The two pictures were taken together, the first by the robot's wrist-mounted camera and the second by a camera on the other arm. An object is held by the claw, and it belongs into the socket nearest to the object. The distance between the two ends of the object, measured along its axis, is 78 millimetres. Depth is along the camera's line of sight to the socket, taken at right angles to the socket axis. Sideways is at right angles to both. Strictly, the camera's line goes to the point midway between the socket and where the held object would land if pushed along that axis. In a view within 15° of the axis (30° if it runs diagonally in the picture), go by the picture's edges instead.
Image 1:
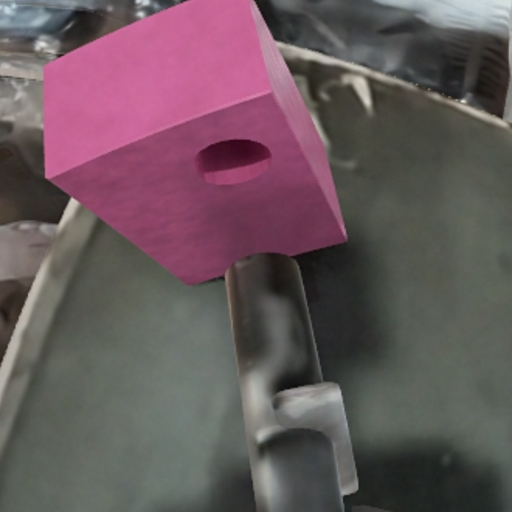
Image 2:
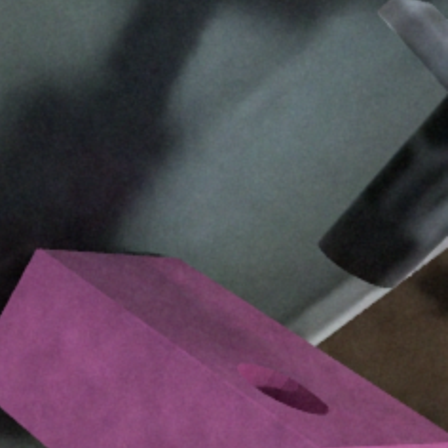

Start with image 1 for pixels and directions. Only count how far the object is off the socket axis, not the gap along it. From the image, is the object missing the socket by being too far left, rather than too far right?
No
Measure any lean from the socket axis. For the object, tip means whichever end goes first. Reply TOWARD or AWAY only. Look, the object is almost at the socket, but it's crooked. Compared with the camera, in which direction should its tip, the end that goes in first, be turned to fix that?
TOWARD
